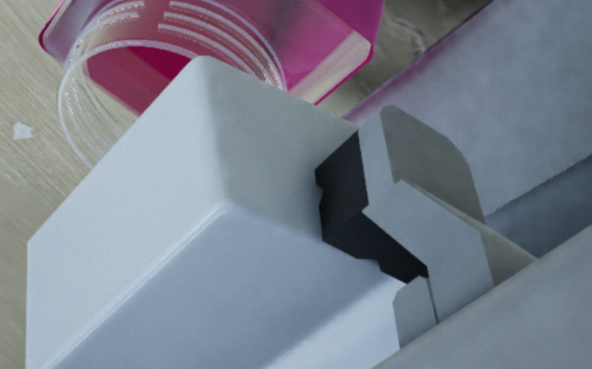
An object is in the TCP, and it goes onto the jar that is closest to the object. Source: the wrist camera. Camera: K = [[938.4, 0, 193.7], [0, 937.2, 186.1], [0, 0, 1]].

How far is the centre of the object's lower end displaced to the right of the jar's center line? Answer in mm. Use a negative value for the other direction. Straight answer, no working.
17.8

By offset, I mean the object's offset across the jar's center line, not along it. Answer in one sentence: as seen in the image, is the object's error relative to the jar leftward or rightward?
Its error is rightward.

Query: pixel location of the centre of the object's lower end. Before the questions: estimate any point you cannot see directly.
(232, 206)

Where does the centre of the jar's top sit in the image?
(159, 132)

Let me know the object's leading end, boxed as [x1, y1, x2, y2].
[22, 48, 447, 316]

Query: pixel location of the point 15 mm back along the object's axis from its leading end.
(244, 274)

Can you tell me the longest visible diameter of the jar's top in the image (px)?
223

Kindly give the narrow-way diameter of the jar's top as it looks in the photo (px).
156

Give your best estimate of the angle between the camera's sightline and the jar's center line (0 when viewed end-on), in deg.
45

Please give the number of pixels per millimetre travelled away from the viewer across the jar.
3.6

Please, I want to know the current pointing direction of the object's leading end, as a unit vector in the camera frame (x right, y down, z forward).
[-0.11, -0.76, 0.64]

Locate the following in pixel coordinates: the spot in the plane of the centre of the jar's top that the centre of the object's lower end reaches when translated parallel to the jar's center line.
(250, 150)
